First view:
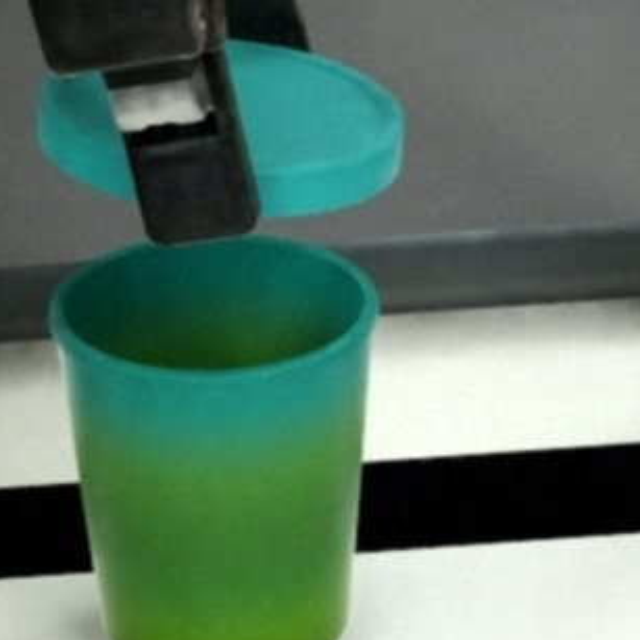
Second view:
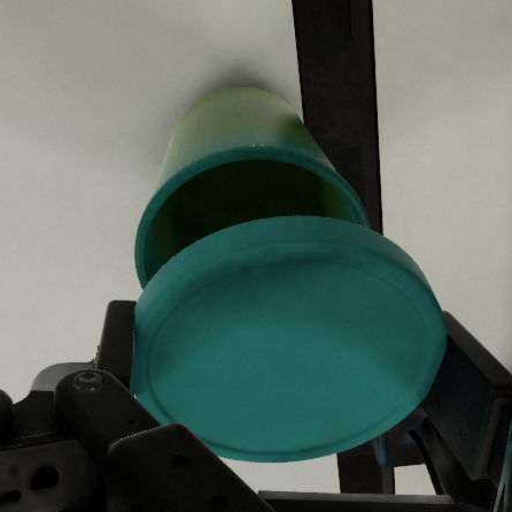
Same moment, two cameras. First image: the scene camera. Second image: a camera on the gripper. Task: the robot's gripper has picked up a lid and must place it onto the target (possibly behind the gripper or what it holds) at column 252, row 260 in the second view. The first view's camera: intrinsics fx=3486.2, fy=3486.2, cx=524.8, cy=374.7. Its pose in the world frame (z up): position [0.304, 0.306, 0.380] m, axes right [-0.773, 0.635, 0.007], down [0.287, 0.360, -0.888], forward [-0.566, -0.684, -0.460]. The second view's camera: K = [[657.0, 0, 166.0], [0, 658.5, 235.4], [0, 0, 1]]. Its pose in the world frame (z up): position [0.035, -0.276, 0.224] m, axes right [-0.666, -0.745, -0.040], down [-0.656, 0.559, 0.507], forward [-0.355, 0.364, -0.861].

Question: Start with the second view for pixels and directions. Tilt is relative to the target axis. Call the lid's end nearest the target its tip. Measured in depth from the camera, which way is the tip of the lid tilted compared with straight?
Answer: Toward the camera
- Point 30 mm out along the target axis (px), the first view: (209, 165)
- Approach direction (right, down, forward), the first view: [-0.01, 0.89, 0.46]
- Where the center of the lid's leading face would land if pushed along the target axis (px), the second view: (267, 265)
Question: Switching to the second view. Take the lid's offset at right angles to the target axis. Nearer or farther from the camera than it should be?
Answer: farther
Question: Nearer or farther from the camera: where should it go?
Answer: nearer
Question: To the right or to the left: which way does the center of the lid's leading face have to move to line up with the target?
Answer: Left
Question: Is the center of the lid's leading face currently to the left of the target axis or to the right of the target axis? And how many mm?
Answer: 3.9 mm right
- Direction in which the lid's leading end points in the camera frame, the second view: [0.00, -0.60, 0.80]
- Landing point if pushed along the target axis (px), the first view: (225, 291)
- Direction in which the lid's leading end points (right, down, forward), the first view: [-0.11, 0.90, 0.42]
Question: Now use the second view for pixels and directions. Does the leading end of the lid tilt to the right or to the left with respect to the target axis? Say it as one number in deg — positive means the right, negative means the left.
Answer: -1
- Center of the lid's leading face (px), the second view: (279, 338)
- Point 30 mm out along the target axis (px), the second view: (261, 327)
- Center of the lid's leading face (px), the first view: (219, 146)
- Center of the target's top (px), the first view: (214, 300)
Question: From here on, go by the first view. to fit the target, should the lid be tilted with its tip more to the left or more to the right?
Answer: right
